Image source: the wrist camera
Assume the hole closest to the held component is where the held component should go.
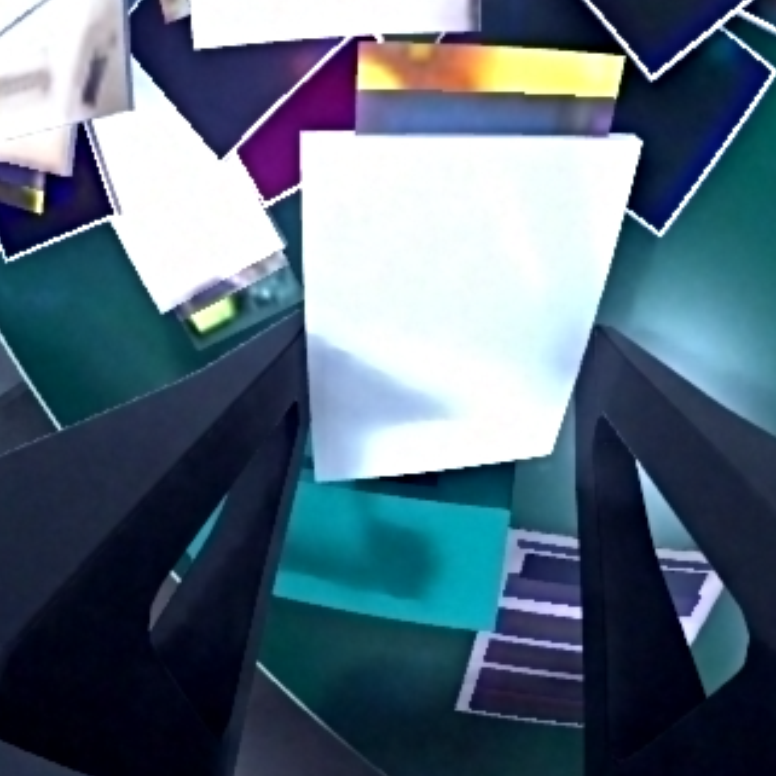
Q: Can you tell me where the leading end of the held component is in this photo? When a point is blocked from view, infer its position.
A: x=436, y=465

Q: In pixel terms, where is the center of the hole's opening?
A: x=329, y=465

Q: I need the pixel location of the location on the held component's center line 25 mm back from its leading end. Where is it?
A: x=452, y=366

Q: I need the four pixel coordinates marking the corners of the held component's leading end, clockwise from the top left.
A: x=317, y=470, x=543, y=445, x=547, y=455, x=318, y=482

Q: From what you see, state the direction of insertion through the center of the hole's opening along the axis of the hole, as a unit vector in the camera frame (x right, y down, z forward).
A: [0.03, 0.83, 0.55]

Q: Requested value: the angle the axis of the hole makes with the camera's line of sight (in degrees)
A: 39

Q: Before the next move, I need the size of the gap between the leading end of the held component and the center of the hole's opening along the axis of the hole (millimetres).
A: 10.6

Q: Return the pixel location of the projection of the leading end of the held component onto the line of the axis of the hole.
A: x=321, y=432

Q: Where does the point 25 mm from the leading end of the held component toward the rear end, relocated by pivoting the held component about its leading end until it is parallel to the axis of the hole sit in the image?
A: x=433, y=365

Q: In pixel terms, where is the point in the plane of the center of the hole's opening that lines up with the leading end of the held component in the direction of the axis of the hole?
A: x=437, y=498

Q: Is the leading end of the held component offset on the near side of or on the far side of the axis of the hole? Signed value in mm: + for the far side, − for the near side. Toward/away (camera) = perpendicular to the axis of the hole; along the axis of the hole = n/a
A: -11.6

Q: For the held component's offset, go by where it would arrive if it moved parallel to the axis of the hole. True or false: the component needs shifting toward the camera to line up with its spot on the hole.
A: False

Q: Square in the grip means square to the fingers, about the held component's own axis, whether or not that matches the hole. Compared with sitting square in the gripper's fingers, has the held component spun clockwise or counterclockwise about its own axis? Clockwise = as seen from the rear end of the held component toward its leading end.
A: counterclockwise

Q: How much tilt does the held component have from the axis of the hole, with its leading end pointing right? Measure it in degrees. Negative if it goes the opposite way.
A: -7

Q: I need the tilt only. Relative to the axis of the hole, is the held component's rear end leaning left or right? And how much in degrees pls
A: 7° right

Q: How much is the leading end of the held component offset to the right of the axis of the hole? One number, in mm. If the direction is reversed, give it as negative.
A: 20.4

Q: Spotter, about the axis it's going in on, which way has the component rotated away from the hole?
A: Counterclockwise

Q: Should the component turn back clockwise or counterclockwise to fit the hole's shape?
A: clockwise
